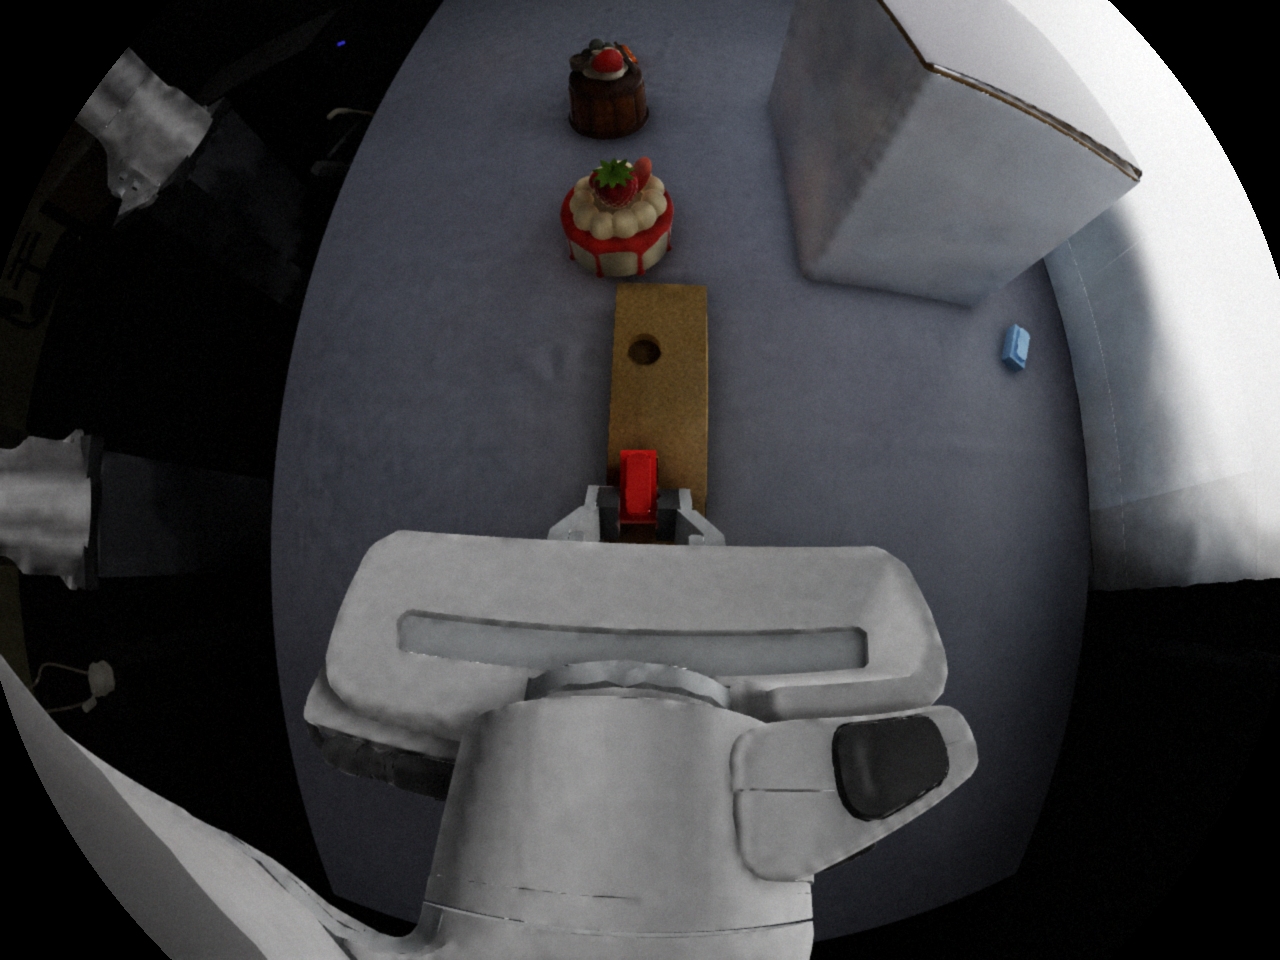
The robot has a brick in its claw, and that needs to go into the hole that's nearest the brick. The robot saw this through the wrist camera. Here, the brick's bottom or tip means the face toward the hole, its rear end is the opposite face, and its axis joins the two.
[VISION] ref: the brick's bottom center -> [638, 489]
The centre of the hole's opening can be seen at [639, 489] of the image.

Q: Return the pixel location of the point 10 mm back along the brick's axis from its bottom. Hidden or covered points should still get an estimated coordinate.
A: [638, 484]
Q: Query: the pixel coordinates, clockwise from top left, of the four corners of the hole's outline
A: [621, 454], [658, 455], [656, 525], [619, 523]
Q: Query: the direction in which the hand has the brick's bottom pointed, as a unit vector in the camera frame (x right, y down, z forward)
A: [0.01, 0.20, 0.98]
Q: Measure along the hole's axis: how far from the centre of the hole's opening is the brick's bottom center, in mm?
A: Hard to tell when looking along the axis: probably 3 to 26 mm. A side view would settle it.
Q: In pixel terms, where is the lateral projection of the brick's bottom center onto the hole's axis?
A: [638, 488]
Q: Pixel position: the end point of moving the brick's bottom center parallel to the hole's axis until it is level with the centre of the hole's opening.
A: [638, 490]
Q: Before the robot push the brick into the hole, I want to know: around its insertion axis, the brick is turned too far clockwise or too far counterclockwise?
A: Too far counterclockwise
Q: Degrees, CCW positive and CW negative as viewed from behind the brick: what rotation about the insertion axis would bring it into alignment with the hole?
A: -2°
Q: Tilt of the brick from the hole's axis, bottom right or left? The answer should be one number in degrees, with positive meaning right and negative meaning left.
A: 0
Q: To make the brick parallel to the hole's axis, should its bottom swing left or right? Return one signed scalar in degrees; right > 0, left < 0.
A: 0
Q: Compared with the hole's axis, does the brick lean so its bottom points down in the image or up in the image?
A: down
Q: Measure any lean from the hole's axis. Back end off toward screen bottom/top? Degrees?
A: Toward screen top, 6°
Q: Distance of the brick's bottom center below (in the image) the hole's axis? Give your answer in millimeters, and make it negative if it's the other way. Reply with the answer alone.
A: 0.4
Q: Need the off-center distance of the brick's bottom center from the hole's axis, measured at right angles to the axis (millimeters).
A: 0.4 mm
